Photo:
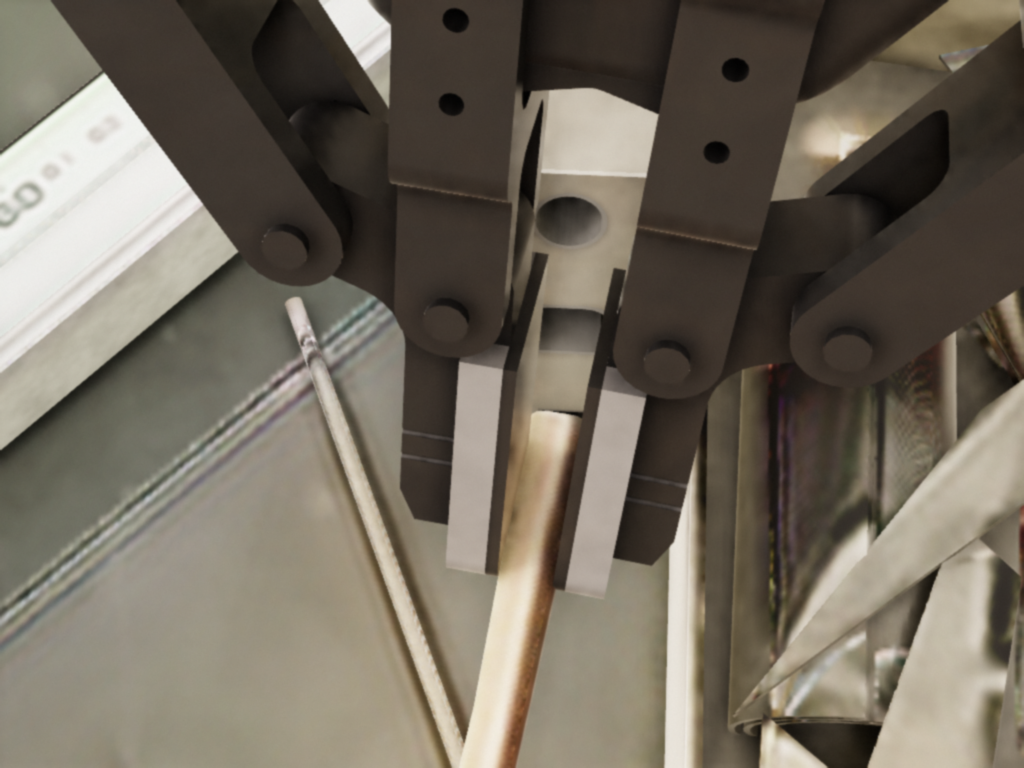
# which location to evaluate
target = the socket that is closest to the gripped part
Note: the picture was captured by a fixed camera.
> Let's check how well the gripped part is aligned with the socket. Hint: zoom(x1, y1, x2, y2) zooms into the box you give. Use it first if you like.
zoom(370, 200, 720, 550)
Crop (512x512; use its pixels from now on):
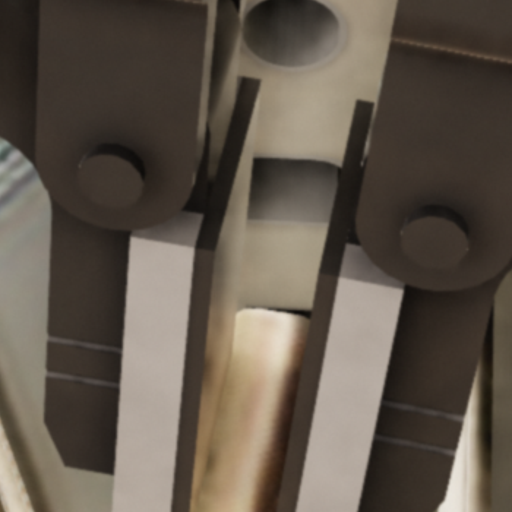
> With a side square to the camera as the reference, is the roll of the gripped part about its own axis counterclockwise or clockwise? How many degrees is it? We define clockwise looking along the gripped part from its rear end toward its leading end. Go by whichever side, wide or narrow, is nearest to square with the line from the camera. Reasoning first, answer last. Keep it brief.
Across its leading end, its midline runs from [232, 318] to [323, 333]
Square to the camera, that would run from [233, 316] to [323, 336]
So it's rolled about 5° counterclockwise
Answer: 5° counterclockwise
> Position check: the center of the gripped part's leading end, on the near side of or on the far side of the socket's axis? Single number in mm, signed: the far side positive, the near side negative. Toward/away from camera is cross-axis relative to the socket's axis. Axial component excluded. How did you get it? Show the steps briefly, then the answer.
Leading end at [278, 326], socket at [285, 190]
Gap along the axis ≈ 15.7 mm
Pushed straight in, it lands at [284, 202]
Its miss has a component of 12.5 px to the far side
Scale that way ≈ 6.97 px/mm
Offset = 12.5 / 6.97 = 1.8 mm
Answer: 1.8
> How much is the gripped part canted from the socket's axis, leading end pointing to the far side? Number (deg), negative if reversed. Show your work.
If it were straight, the gripped part would be seen about 50° from end-on
It's seen about 50° from end-on
Its rear end leans 50 - 50 = 0°
Answer: 0
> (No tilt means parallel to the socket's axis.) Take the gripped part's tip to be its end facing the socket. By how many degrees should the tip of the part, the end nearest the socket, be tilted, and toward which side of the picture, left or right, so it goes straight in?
7° to the left
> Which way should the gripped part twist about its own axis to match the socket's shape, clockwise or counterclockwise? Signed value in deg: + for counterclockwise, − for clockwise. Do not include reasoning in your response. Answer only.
1
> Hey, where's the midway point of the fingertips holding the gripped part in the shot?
[252, 431]
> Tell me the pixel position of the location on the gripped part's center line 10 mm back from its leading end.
[259, 408]
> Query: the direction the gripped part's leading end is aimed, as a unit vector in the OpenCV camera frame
[0.18, -0.73, 0.66]
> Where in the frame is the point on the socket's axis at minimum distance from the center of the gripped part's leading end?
[278, 313]
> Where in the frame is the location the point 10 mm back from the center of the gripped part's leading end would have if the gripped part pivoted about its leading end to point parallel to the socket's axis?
[273, 410]
